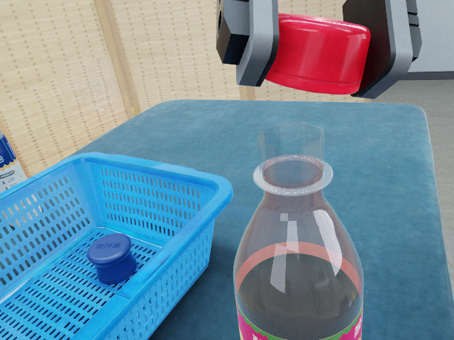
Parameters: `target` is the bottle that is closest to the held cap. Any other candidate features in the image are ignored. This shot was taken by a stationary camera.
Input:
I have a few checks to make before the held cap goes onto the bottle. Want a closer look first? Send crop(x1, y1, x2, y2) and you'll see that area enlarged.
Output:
crop(160, 0, 420, 260)
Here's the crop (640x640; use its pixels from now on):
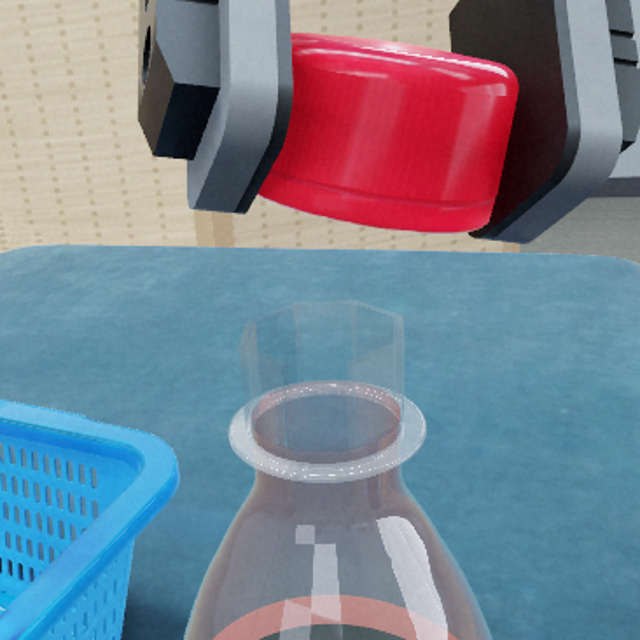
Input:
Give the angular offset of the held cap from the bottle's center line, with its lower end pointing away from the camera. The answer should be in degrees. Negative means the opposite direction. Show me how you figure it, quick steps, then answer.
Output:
If it were straight, the held cap would be seen about 75° from end-on
It's seen about 79° from end-on
Its tail end leans 79 - 75 = 4° farther from the camera, so its lower end points closer to the camera
So: -4
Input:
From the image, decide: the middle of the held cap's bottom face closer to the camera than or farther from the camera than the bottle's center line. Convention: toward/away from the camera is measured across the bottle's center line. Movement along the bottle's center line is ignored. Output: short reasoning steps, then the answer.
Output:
Lower end at (360, 198), bottle at (321, 331)
Gap along the axis ≈ 23.5 mm
Pushed straight on, it lands at (362, 363)
Its miss has a component of 33.6 px closer to the camera
Scale that way ≈ 2.84 px/mm
Offset = 33.6 / 2.84 = 11.8 mm
So: Closer
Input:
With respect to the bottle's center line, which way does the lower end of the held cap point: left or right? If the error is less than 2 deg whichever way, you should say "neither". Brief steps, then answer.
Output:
Lower end at (360, 198)
10 mm back along its center line: (379, 116)
If it were straight, that would be at (359, 116)
The difference has a component of 20.8 px right
At about 8.45 px/mm, that's 20.8 / 8.45 = 2.5 mm
Its tail end leans asin(2.5 / 10) = 14° that way, so its lower end points left
So: Left
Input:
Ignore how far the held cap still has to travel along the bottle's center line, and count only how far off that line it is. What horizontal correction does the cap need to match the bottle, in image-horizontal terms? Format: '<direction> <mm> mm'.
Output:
left 5.7 mm
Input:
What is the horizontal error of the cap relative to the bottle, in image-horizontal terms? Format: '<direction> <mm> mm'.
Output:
right 5.7 mm
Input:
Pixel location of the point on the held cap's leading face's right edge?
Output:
(486, 219)
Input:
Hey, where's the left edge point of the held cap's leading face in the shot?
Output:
(237, 177)
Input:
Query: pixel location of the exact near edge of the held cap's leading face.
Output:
(366, 227)
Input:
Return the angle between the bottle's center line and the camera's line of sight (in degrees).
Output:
66 deg
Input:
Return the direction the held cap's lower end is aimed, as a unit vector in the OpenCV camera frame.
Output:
[-0.13, 0.88, 0.46]
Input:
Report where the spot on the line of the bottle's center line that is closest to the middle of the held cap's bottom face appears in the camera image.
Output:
(315, 178)
